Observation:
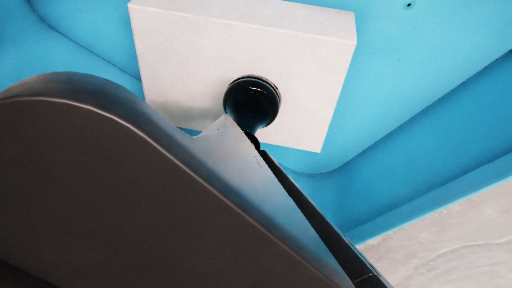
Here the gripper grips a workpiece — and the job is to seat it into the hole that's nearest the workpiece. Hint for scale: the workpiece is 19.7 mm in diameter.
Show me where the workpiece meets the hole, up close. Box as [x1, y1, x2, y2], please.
[180, 0, 360, 180]
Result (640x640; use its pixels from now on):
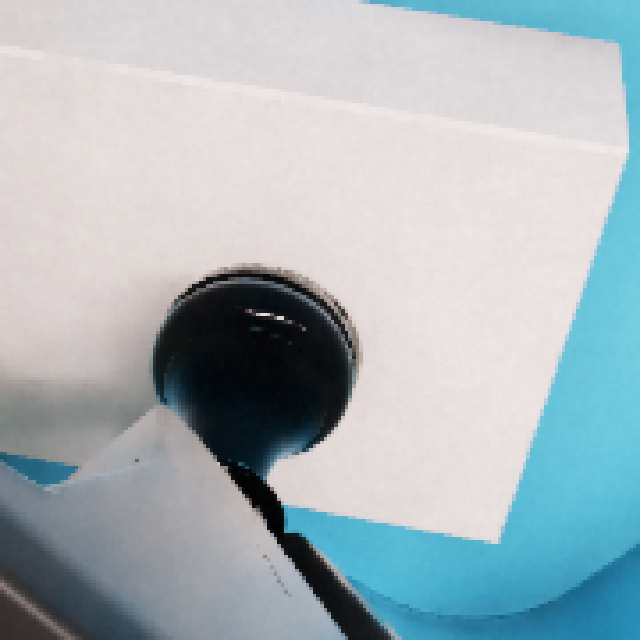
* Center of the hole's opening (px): (261, 350)
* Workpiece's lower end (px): (259, 346)
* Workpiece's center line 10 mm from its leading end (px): (241, 407)
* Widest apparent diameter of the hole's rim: 201 px
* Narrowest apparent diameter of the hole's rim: 159 px
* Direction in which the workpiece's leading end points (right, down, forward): [0.16, -0.67, 0.72]
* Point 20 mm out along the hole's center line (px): (229, 463)
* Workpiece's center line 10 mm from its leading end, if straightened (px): (241, 410)
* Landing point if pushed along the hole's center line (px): (287, 253)
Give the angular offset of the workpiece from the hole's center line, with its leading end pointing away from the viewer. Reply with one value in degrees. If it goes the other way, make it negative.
+1.8
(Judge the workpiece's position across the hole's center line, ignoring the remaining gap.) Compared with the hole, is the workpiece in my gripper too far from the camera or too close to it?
It's too close to the camera.
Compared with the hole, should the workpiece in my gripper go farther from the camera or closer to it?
It should go farther from the camera.
